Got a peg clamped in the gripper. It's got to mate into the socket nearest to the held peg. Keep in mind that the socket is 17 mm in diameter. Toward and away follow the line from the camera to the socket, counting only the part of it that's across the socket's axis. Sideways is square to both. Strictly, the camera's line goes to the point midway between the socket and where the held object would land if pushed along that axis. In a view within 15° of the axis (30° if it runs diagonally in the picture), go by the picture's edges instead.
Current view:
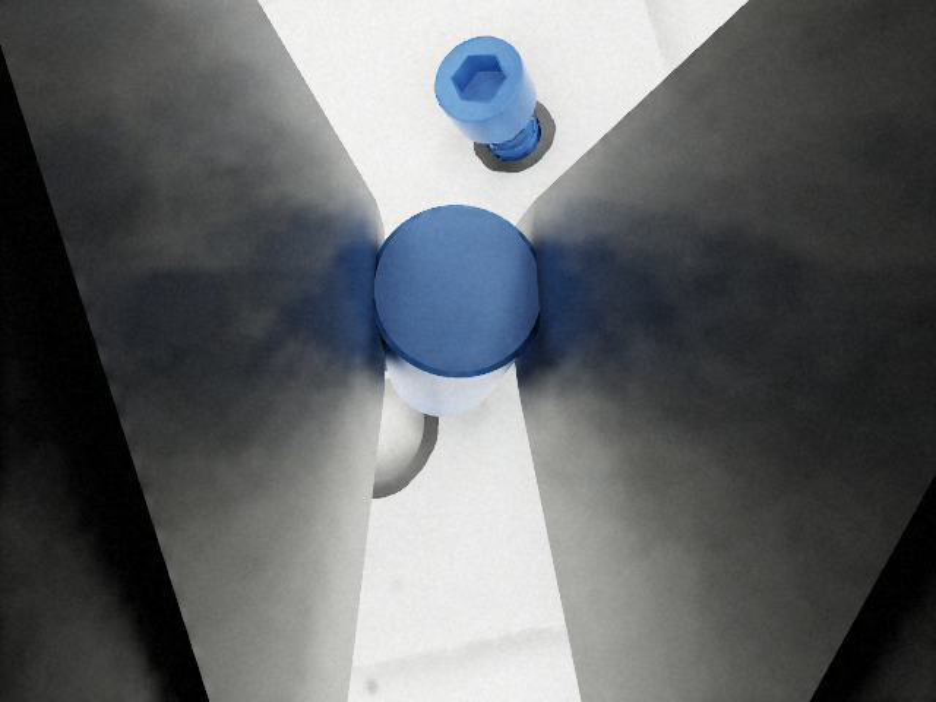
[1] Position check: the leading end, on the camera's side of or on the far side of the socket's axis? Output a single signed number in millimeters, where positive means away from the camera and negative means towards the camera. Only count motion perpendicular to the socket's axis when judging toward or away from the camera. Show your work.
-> Leading end at (443, 361), socket at (370, 425)
Gap along the axis ≈ 5.6 mm
Pushed straight in, it lands at (455, 368)
Its miss has a component of 55.4 px towards the camera
Scale that way ≈ 6.19 px/mm
Offset = 55.4 / 6.19 = 8.9 mm
Final answer: -8.9
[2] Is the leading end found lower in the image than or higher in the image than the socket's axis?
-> Higher
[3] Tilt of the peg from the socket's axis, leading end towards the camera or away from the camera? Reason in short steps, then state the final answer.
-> Leading end at (443, 361)
30 mm back along its center line: (451, 326)
If it were straight, that would be at (357, 311)
The difference has a component of 84.6 px towards the camera
At about 8.13 px/mm, that's 84.6 / 8.13 = 10.4 mm
Its back end leans asin(10.4 / 30) = 20° that way, so its leading end points away from the camera
Final answer: Away
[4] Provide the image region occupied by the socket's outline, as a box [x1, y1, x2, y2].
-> [319, 369, 423, 482]
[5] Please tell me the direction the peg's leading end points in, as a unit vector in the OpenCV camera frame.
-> [-0.05, 0.14, 0.99]
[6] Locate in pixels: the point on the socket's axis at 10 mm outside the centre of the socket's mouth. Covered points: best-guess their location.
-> (342, 416)
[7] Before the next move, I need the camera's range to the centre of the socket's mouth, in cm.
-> 14.3 cm
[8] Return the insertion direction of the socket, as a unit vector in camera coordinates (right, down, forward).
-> [0.30, 0.20, 0.93]
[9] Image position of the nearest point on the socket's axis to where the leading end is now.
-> (355, 420)
